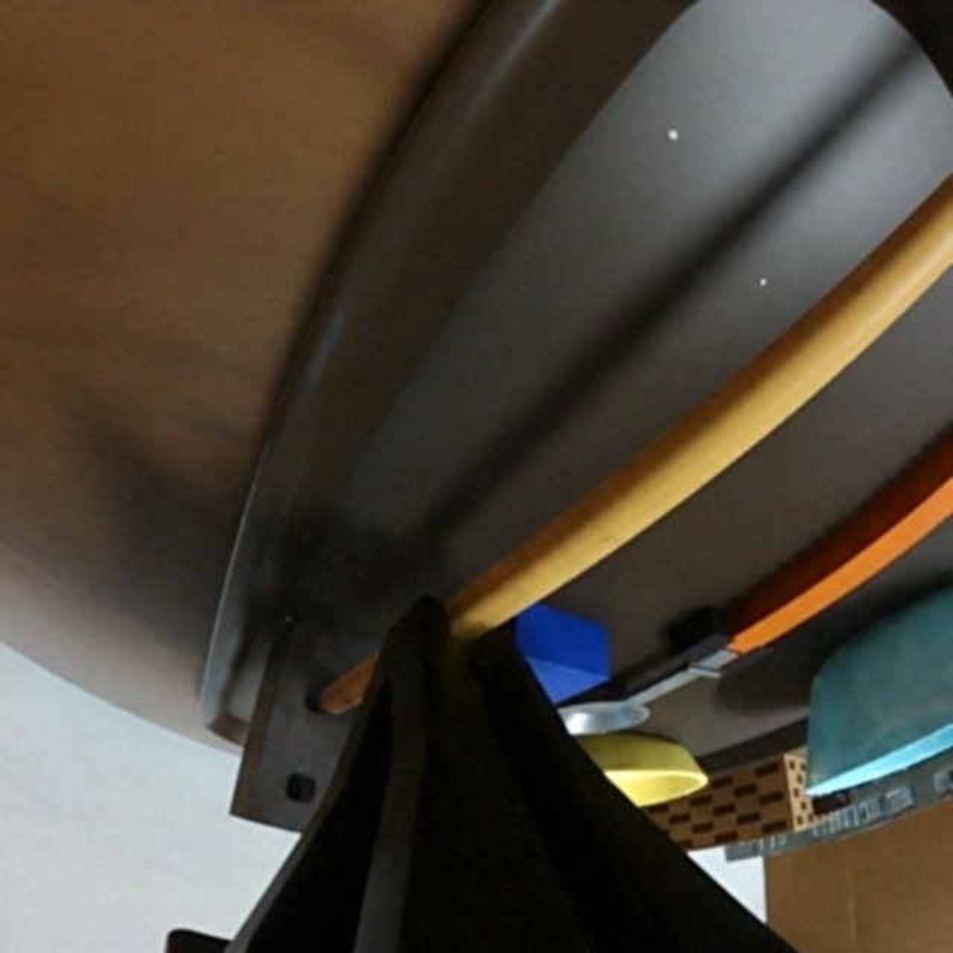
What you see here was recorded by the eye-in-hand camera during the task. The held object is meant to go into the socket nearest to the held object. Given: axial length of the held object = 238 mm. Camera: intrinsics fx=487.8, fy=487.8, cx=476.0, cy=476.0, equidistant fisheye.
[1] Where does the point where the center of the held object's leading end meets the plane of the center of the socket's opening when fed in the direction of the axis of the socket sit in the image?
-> (330,701)
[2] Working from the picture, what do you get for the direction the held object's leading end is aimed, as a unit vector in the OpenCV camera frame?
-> [-0.56, 0.57, 0.60]
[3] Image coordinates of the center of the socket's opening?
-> (318,700)
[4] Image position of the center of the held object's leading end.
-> (331,701)
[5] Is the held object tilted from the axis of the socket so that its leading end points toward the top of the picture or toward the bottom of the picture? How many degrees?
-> 0.8° down
